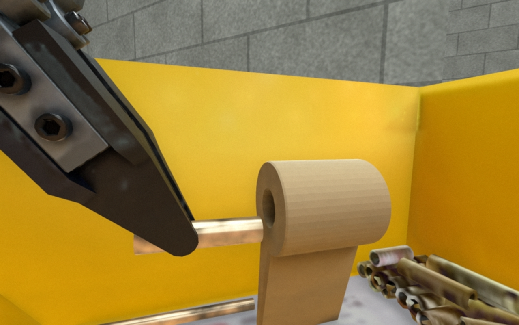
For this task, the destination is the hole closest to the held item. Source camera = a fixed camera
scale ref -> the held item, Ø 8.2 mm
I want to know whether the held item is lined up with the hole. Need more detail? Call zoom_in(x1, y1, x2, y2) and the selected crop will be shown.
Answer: zoom_in(170, 160, 300, 290)
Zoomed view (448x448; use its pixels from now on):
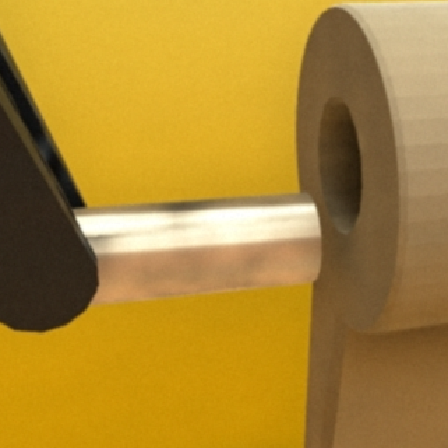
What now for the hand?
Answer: Move the held item 7 mm toward the top of the picture and 2 mm nearer to the camera. Then slide it straight in.
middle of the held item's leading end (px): (308, 236)
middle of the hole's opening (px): (338, 164)
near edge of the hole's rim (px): (361, 159)
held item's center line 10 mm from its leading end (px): (205, 245)
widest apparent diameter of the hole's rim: 138 px
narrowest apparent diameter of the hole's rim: 42 px
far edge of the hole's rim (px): (319, 168)
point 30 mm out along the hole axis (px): (8, 190)
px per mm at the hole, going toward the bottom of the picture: 10.6
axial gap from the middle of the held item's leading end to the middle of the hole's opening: 3 mm
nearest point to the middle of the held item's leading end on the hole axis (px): (309, 166)
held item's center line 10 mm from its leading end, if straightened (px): (205, 247)
